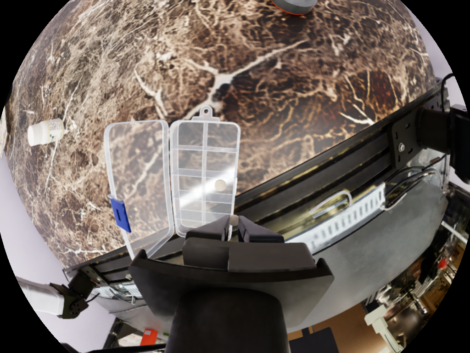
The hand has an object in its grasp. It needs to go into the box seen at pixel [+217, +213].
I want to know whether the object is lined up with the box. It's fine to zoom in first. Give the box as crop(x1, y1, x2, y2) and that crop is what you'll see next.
crop(190, 170, 290, 270)
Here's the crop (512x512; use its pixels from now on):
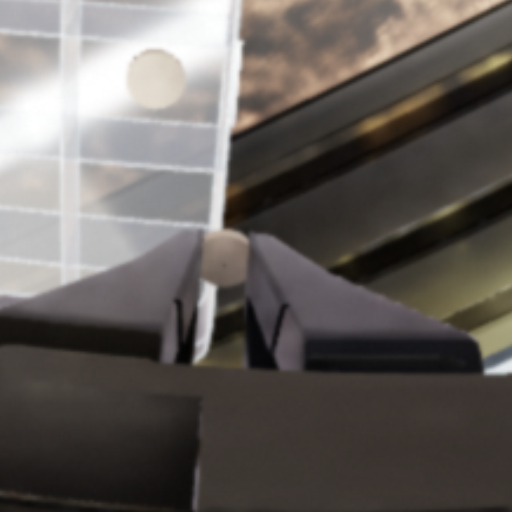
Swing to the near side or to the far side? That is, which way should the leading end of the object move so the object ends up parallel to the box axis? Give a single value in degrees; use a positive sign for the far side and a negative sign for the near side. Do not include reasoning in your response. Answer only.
-1
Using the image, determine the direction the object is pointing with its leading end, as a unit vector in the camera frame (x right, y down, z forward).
[0.00, -0.33, 0.95]
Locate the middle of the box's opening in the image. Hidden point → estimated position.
(139, 220)
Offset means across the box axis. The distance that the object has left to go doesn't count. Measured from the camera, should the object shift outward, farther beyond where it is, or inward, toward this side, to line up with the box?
Inward
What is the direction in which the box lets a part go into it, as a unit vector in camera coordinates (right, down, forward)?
[0.00, -0.34, 0.94]
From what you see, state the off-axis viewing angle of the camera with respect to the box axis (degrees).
33 degrees
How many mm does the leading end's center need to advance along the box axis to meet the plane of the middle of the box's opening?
1.4 mm
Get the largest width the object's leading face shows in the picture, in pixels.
61 px
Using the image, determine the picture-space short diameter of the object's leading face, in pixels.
50 px
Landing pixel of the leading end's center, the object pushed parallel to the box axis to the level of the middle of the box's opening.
(224, 247)
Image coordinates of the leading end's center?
(224, 251)
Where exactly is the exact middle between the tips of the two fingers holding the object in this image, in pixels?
(224, 259)
